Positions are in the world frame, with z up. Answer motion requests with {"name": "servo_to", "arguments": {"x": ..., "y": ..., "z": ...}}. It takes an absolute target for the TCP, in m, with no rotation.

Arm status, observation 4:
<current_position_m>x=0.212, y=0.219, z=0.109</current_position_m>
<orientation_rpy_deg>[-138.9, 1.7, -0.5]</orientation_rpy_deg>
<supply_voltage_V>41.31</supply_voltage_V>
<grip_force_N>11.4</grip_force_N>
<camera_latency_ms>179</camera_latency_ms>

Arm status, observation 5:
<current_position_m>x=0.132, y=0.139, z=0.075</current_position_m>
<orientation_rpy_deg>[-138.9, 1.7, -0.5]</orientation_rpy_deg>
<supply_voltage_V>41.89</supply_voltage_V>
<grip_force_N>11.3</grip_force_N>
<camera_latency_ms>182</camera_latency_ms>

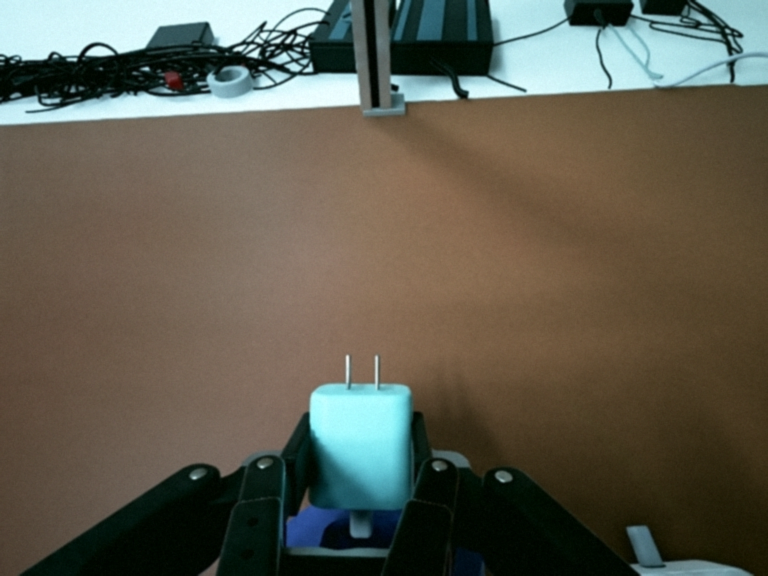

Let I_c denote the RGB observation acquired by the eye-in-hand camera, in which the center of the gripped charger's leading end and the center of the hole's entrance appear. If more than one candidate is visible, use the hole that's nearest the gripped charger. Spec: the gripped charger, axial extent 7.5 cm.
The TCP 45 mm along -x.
{"name": "servo_to", "arguments": {"x": 0.087, "y": 0.139, "z": 0.075}}
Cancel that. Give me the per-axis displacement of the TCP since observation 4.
x=-0.080, y=-0.080, z=-0.034
